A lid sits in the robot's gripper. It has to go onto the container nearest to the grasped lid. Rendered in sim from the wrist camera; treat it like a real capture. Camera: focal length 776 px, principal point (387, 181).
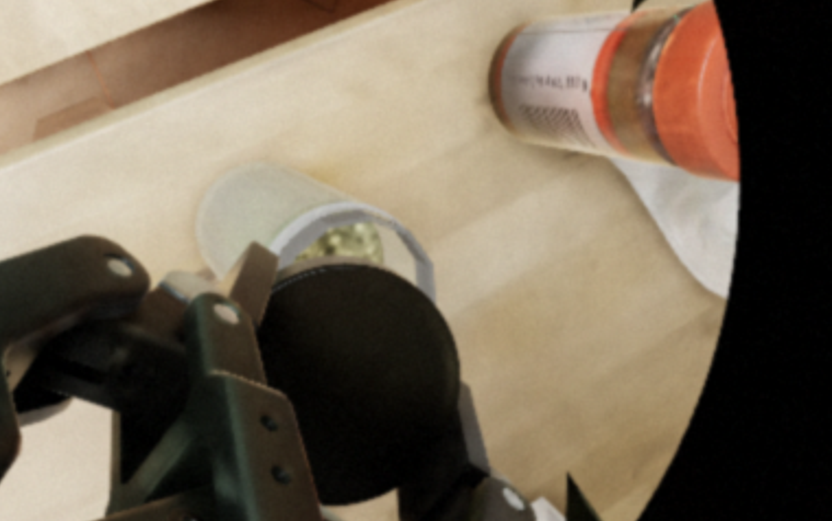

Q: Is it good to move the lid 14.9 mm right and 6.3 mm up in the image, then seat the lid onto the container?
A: No. Tilt the lid's tail end 11.1° right and 5.8° down in the image, pivoting on its leading end. Then make that move, and slide it straight on.
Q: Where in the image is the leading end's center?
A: (333, 369)
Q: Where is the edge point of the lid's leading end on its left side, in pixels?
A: (215, 381)
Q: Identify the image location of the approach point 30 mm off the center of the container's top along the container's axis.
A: (408, 341)
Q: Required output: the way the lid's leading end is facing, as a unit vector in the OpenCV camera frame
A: [-0.21, -0.05, 0.98]
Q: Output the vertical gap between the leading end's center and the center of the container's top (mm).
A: 23.5 mm
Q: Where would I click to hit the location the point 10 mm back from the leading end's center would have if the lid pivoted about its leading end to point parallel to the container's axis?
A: (349, 386)
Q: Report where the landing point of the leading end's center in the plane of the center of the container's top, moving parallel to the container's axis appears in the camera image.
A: (302, 334)
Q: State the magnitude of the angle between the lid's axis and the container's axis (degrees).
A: 12.5°
